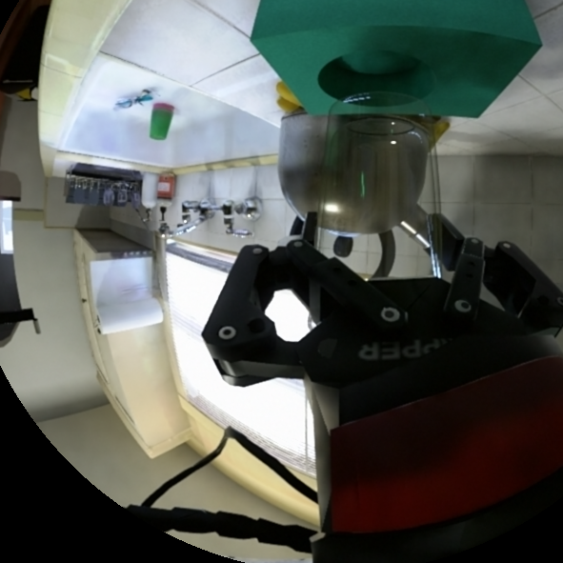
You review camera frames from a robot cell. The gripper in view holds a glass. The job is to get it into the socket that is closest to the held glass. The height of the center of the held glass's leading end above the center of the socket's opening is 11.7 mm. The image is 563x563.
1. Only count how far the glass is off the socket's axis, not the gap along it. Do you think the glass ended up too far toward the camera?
No

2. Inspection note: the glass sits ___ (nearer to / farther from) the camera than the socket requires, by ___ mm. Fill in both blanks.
Farther from, 10.8 mm

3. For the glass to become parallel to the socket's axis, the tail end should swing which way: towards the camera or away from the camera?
Towards

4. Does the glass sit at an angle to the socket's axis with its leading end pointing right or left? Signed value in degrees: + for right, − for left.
-0.8

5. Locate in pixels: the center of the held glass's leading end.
(379, 108)

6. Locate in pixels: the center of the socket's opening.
(377, 83)

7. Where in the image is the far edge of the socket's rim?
(377, 106)

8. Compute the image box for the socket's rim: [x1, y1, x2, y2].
[317, 49, 436, 106]

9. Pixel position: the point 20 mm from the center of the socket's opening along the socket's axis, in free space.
(377, 113)

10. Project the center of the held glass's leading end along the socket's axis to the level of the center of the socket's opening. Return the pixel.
(379, 91)
